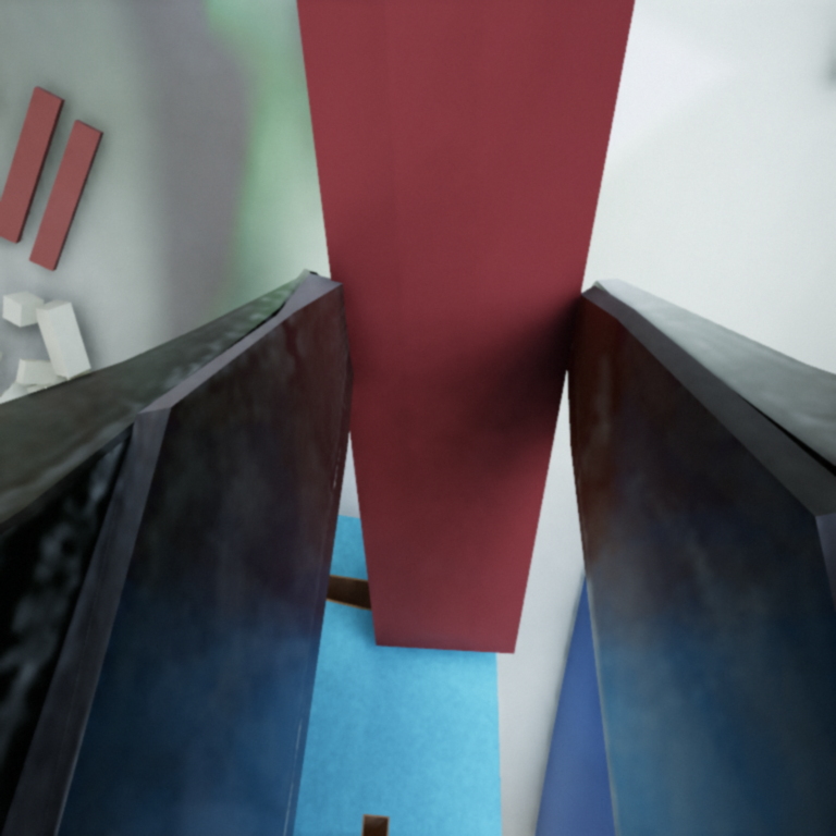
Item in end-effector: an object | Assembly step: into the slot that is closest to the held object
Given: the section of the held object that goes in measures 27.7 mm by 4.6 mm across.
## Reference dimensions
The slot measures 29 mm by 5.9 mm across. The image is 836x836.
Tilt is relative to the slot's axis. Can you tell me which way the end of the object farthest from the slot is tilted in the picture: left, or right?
Left

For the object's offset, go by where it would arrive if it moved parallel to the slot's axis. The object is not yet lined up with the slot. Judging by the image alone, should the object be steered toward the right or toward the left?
Toward the left

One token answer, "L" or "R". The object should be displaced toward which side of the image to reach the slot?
L

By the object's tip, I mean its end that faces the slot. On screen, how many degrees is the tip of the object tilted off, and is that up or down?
6°, down

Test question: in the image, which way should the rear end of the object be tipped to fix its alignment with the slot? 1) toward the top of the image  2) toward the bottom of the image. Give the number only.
2

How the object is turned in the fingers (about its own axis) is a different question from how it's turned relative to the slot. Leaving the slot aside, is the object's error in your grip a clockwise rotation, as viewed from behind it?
Yes

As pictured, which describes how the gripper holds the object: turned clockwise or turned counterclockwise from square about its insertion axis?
It's held turned clockwise from square.

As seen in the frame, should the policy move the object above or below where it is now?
Above

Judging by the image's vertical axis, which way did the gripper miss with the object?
Down

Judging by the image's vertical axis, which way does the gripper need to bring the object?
Up

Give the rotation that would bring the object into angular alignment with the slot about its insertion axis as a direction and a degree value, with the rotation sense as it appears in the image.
anticlockwise 2 deg

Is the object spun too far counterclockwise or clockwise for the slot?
Clockwise
